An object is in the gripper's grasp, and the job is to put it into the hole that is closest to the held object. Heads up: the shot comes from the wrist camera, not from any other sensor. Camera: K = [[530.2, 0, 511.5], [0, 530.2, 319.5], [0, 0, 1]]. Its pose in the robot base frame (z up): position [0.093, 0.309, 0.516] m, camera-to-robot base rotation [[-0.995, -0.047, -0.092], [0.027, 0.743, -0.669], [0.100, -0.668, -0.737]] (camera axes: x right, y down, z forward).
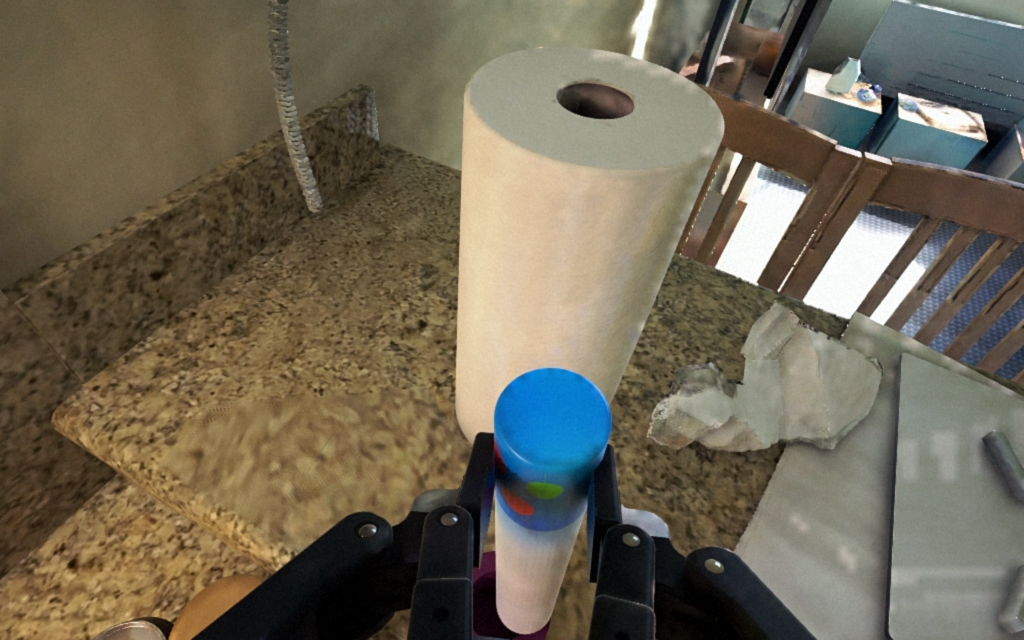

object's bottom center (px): (524,602)
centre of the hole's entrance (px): (499,605)
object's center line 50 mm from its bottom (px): (526,579)
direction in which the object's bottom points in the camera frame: [0.00, 0.65, 0.76]
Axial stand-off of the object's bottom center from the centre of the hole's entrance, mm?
Unclear from nearly end-on: probably 0 to 23 mm. A side view would settle it.
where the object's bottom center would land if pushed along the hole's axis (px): (523,605)
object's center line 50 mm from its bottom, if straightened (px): (535,576)
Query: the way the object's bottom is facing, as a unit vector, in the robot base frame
[-0.10, -0.03, -0.99]
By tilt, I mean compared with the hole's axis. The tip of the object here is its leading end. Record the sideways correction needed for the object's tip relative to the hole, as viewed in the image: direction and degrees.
Left, 6°
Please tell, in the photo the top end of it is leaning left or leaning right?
left
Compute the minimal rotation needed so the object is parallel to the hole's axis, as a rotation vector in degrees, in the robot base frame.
[2, -6, 0]
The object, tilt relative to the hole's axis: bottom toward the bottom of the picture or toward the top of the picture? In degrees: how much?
up, 2 deg
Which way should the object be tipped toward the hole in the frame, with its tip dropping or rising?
dropping
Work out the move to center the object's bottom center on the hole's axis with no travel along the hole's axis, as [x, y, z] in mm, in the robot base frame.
[14.8, -0.4, 0.0]
